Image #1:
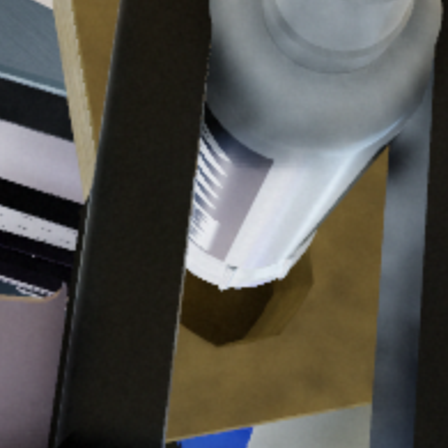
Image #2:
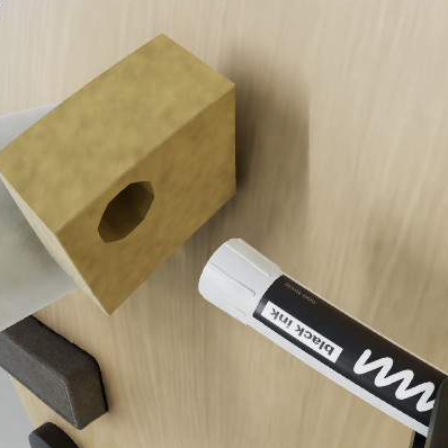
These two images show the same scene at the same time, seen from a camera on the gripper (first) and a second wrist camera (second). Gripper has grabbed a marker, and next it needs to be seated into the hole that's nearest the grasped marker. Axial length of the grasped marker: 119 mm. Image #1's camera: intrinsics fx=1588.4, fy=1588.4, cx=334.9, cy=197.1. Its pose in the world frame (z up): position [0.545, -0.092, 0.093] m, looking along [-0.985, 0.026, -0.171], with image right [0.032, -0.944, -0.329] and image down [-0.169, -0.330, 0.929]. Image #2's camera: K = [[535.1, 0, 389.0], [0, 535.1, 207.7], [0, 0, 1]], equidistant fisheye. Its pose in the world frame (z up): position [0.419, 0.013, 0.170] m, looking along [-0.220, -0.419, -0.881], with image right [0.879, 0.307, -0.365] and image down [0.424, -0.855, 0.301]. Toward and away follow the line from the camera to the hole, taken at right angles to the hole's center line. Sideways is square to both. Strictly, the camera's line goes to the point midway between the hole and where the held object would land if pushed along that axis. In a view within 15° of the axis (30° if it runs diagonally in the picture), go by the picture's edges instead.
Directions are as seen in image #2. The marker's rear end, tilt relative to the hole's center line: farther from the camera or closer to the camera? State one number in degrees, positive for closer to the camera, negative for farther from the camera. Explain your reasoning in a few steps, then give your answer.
If it were straight, the marker would be seen about 71° from end-on
It's seen about 69° from end-on
Its rear end leans 71 - 69 = 2° closer to the camera, so its leading end points farther from the camera
Answer: 2
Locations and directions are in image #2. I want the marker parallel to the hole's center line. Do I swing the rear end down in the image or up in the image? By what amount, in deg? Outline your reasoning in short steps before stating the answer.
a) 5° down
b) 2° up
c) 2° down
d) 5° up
Leading end at [219, 266]
50 mm back along its center line: [369, 365]
If it were straight, that would be at [361, 377]
The difference has a component of 14.8 px up in the image
At about 3.72 px/mm, that's 14.8 / 3.72 = 4.0 mm
Its rear end leans asin(4.0 / 50) = 5° that way, so its leading end points down in the image
Answer: a
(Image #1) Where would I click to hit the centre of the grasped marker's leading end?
[237, 211]
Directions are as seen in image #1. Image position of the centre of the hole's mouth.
[234, 265]
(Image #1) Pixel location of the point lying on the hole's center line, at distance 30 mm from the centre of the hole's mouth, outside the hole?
[269, 251]
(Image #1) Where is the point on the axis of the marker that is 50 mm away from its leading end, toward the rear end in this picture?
[274, 132]
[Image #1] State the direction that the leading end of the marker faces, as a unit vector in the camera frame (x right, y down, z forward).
[-0.13, 0.15, 0.98]
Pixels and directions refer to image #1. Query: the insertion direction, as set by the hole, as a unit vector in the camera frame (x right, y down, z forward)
[-0.21, 0.10, 0.97]
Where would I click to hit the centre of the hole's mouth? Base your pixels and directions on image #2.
[126, 212]
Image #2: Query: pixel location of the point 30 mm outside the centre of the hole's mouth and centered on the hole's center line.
[194, 272]
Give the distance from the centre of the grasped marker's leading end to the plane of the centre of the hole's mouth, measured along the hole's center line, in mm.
35.7 mm
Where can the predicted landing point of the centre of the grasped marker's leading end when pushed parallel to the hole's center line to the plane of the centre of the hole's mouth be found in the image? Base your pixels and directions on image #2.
[136, 194]
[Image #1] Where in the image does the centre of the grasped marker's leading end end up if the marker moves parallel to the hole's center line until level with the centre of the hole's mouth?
[200, 234]
